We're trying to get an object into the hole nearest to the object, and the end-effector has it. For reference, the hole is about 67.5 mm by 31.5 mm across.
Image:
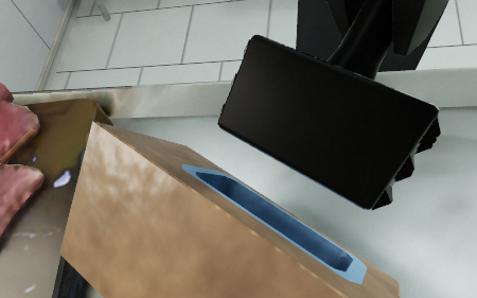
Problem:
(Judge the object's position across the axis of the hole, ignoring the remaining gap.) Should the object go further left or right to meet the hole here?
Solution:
right

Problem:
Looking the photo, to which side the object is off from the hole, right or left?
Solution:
Left

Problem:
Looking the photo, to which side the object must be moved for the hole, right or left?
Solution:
Right
